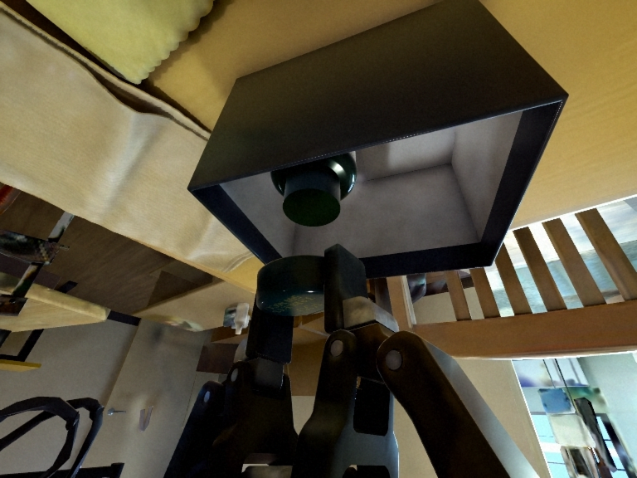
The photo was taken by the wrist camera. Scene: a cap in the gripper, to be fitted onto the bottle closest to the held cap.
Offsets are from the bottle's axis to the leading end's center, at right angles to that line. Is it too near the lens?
No
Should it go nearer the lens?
Yes
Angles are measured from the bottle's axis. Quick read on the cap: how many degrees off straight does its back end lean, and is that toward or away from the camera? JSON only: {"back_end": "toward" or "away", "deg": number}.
{"back_end": "away", "deg": 4}
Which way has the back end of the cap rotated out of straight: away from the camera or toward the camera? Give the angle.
Away from the camera, 4°
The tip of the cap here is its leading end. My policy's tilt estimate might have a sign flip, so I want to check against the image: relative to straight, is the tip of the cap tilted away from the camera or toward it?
The tip is tilted toward the camera.
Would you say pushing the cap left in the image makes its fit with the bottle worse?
Yes
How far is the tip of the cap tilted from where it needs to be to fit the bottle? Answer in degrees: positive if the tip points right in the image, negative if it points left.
-9°
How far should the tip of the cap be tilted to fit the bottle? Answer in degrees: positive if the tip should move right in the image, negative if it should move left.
+9°
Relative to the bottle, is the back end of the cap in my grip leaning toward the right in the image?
Yes
